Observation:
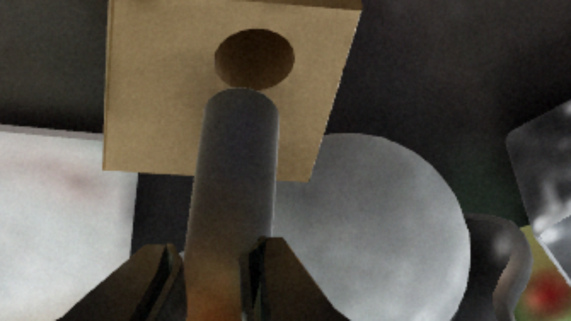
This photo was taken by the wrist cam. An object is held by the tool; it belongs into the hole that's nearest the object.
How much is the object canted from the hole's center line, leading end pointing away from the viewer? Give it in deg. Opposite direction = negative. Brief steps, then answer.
Leading end at (241, 114)
30 mm back along its center line: (227, 257)
If it were straight, that would be at (253, 258)
The difference has a component of 2.4 px toward the viewer
At about 4.07 px/mm, that's 2.4 / 4.07 = 0.6 mm
Its tail end leans asin(0.6 / 30) = 1° that way, so its leading end points away from the viewer
=> +1
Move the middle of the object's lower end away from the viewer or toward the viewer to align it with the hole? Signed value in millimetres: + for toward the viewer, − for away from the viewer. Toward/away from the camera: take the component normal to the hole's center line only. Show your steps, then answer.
Leading end at (241, 114), hole at (254, 60)
Gap along the axis ≈ 9.6 mm
Pushed straight in, it lands at (238, 74)
Its miss has a component of 12.2 px away from the viewer
Scale that way ≈ 4.43 px/mm
Offset = 12.2 / 4.43 = 2.8 mm
=> +2.8
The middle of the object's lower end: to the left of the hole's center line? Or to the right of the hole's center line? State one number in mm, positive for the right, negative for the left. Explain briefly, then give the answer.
Leading end at (241, 114), hole at (254, 60)
Gap along the axis ≈ 9.6 mm
Pushed straight in, it lands at (238, 74)
Its miss has a component of 17.3 px to the left
Scale that way ≈ 5.85 px/mm
Offset = 17.3 / 5.85 = 3.0 mm
=> -3.0
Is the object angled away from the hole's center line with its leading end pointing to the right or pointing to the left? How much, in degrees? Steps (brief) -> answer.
Leading end at (241, 114)
30 mm back along its center line: (227, 257)
If it were straight, that would be at (253, 258)
The difference has a component of 25.9 px to the left
At about 6.77 px/mm, that's 25.9 / 6.77 = 3.8 mm
Its tail end leans asin(3.8 / 30) = 7° that way, so its leading end points to the right
=> right, 7°
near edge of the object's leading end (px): (238, 84)
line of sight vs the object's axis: 44°
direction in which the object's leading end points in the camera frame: [0.07, -0.80, 0.60]
